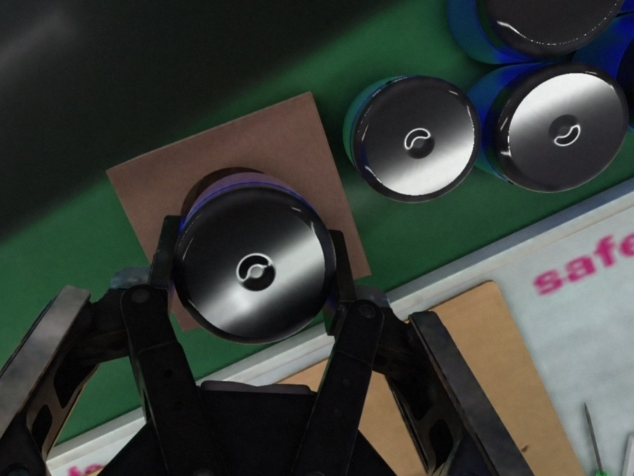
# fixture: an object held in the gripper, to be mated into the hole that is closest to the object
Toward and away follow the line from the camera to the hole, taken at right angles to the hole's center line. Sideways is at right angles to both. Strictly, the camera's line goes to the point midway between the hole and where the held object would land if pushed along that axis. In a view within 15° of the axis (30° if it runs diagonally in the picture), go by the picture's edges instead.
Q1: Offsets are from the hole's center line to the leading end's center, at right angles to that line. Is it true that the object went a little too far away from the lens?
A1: No

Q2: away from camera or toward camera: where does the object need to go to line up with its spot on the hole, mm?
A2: away from camera, 3.1 mm

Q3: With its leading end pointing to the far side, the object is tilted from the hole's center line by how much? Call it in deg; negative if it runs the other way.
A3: 8

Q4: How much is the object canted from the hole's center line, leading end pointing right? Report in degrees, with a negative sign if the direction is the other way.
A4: -6
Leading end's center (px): (249, 235)
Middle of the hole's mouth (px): (239, 226)
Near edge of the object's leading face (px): (272, 176)
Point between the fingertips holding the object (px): (253, 231)
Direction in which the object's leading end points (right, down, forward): [-0.10, -0.21, 0.97]
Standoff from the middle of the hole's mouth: 15.4 mm
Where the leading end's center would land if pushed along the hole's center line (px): (253, 225)
